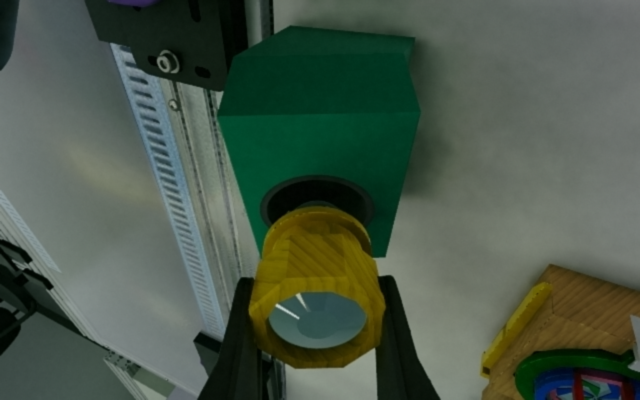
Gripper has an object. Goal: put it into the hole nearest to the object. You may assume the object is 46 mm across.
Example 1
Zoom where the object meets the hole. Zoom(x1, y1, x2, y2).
zoom(130, 70, 460, 400)
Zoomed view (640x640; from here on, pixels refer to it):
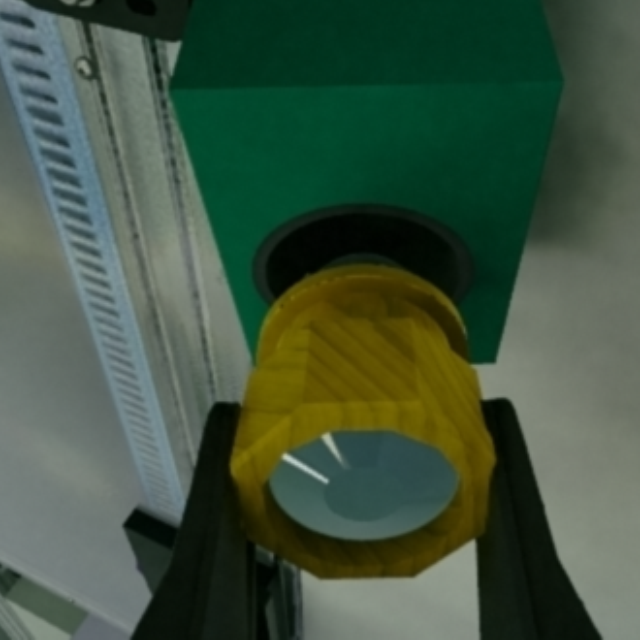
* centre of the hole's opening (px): [363, 278]
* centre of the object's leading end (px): [362, 297]
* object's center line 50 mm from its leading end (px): [363, 449]
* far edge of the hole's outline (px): [363, 331]
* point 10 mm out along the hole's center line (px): [363, 311]
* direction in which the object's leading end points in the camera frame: [-0.01, -0.51, 0.86]
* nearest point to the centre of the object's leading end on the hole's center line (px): [363, 297]
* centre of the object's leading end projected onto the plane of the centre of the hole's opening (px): [362, 278]
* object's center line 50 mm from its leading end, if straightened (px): [362, 499]
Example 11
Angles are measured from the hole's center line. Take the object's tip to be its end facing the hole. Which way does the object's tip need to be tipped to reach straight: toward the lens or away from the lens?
Toward the lens, by 21°.
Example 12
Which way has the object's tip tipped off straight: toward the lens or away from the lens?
Away from the lens, by 21°.
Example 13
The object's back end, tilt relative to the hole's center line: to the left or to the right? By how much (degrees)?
0°
